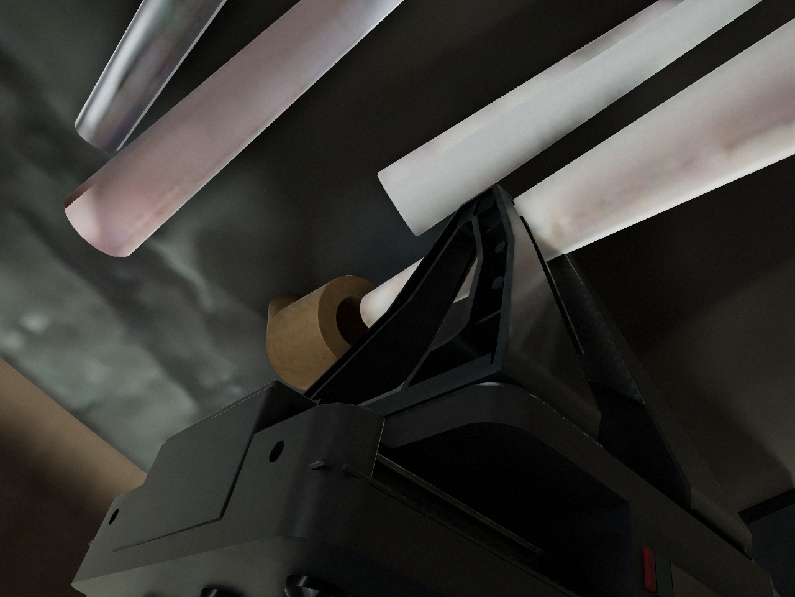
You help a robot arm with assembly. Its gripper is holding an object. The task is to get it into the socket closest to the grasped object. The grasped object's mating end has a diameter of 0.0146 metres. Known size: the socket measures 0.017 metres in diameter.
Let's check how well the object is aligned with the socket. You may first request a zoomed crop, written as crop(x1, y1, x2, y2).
crop(300, 230, 440, 370)
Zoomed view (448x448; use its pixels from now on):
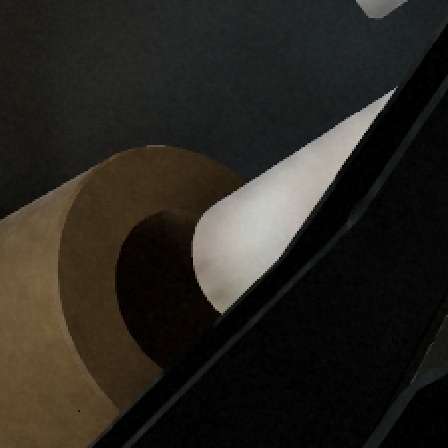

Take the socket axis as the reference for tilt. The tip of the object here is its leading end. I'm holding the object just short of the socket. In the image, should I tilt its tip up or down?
Up

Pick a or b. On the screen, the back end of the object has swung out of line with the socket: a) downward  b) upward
b

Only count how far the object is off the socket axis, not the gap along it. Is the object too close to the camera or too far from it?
Too far

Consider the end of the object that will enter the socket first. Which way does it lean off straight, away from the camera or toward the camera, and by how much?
Toward the camera, 2.8°
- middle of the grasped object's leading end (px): x=242, y=268
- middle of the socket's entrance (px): x=190, y=294
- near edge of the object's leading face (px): x=196, y=289
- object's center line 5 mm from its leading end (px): x=275, y=250
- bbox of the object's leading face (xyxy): [187, 204, 295, 333]
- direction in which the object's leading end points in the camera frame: [-0.64, 0.35, 0.69]
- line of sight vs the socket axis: 39.4 degrees
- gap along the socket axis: 2.5 mm
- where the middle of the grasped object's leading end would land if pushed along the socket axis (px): x=227, y=275
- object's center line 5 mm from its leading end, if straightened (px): x=274, y=253
